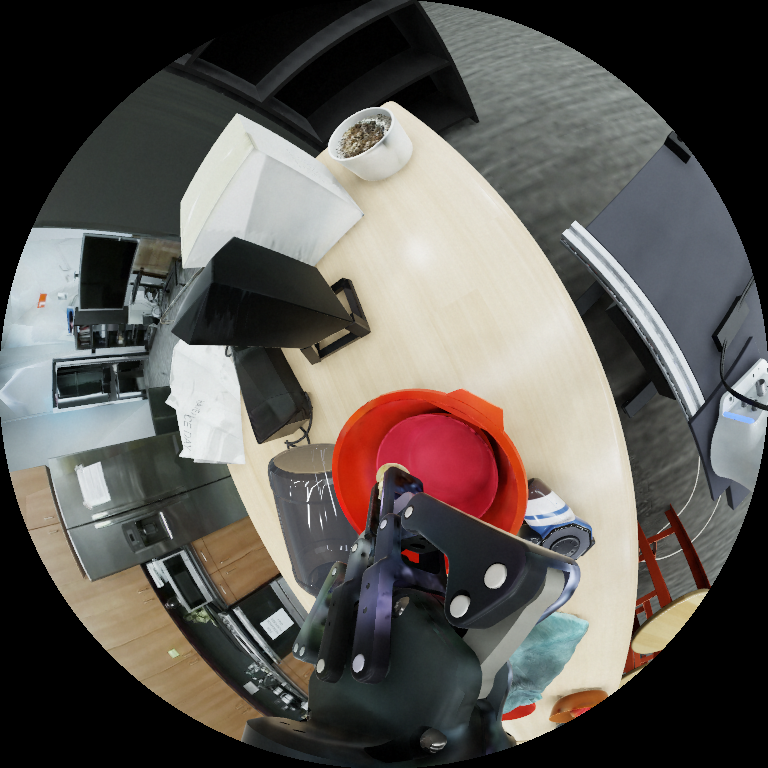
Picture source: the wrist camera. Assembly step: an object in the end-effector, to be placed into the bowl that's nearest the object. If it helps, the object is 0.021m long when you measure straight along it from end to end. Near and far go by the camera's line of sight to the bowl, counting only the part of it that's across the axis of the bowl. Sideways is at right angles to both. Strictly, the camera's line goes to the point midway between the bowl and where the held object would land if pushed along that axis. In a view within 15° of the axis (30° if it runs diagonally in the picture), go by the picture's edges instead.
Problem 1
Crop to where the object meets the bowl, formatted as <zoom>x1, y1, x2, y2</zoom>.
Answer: <zoom>220, 230, 620, 630</zoom>
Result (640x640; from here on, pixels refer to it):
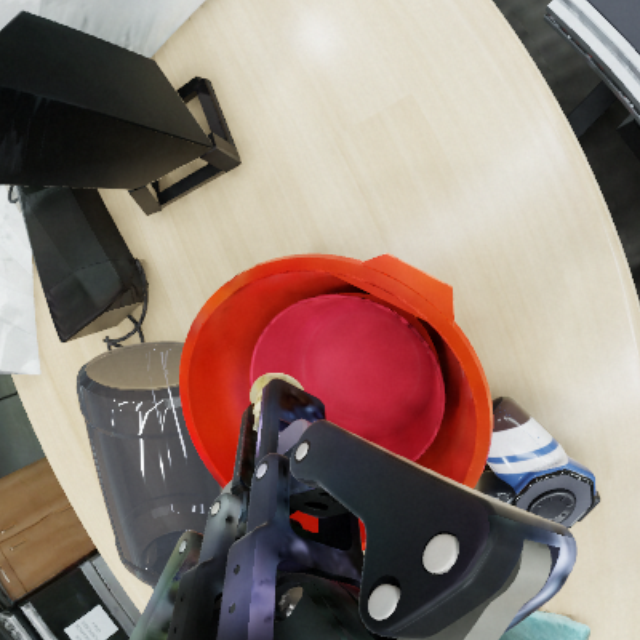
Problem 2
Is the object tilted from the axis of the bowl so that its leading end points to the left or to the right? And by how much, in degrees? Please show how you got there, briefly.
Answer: Leading end at (278, 397)
10 mm back along its center line: (272, 411)
If it were straight, that would be at (265, 408)
The difference has a component of 7.4 px to the right
At about 2.82 px/mm, that's 7.4 / 2.82 = 2.6 mm
Its tail end leans asin(2.6 / 10) = 15° that way, so its leading end points to the left
Final answer: left, 15°
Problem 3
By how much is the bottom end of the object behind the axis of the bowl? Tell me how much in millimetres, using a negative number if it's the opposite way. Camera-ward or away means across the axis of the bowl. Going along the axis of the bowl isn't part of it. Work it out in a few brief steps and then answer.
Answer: Leading end at (278, 397), bowl at (314, 427)
Gap along the axis ≈ 20.5 mm
Pushed straight in, it lands at (301, 377)
Its miss has a component of 28.0 px toward the viewer
Scale that way ≈ 1.96 px/mm
Offset = 28.0 / 1.96 = 14.3 mm
Final answer: -14.3
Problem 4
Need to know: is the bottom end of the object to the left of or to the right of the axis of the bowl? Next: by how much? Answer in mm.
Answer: left, 18.7 mm
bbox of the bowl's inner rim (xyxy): [187, 272, 475, 542]
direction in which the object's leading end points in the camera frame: [0.24, -0.20, 0.95]
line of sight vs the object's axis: 34°
